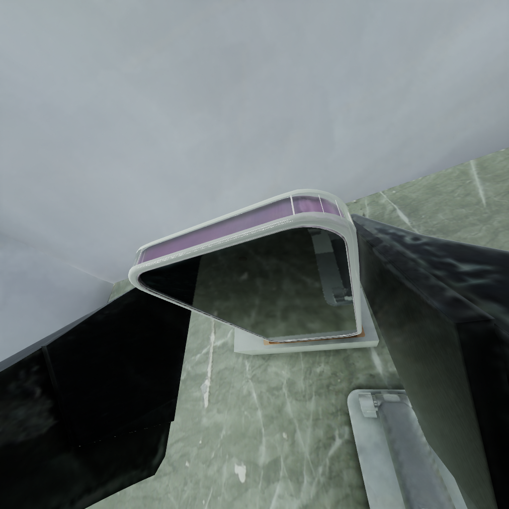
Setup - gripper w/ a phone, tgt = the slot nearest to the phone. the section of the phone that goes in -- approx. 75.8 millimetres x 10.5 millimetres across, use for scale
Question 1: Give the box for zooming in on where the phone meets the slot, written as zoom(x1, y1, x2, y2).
zoom(160, 160, 440, 440)
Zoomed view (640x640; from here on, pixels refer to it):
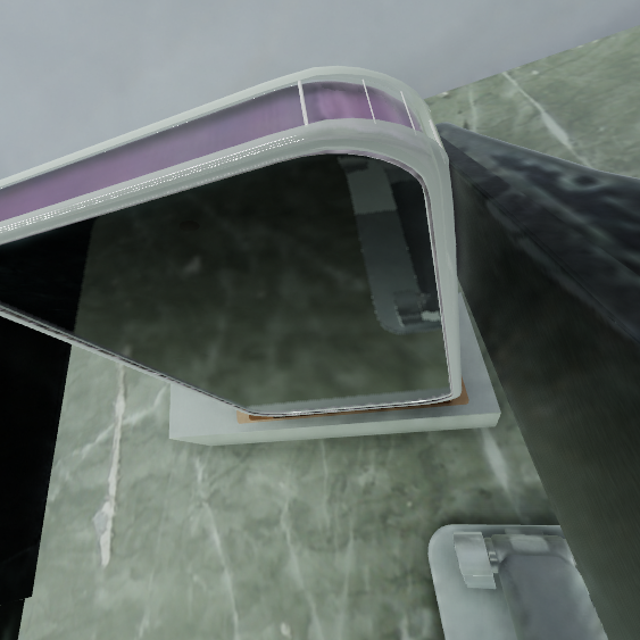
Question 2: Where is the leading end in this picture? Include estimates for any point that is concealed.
(349, 396)
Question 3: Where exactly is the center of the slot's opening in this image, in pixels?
(339, 396)
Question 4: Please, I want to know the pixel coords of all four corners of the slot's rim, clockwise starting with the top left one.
(247, 391), (442, 369), (452, 403), (249, 420)
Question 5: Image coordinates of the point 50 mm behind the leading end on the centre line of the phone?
(315, 366)
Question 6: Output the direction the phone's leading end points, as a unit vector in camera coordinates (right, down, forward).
[0.43, 0.49, 0.76]
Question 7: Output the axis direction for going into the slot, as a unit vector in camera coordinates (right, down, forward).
[0.44, 0.47, 0.76]
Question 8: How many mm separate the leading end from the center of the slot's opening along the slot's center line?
Can't tell exactly when looking along the axis: about 0 to 14 mm. A side view would help.
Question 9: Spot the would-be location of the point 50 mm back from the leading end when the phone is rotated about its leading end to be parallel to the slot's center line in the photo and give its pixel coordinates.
(313, 369)
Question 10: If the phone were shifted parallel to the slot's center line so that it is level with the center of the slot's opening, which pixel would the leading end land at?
(350, 397)
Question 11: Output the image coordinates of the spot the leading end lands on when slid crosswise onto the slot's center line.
(338, 396)
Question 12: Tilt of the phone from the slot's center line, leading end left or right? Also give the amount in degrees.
left, 1°
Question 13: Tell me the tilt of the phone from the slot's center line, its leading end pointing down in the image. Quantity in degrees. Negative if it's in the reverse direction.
+1
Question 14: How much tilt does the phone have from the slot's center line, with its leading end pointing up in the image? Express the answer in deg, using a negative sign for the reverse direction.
-1
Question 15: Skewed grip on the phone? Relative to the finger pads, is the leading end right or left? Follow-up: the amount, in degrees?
0°
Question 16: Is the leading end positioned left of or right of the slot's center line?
right
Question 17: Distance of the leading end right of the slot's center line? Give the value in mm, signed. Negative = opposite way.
+3.8
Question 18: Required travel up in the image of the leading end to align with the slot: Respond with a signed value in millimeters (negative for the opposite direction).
+0.5
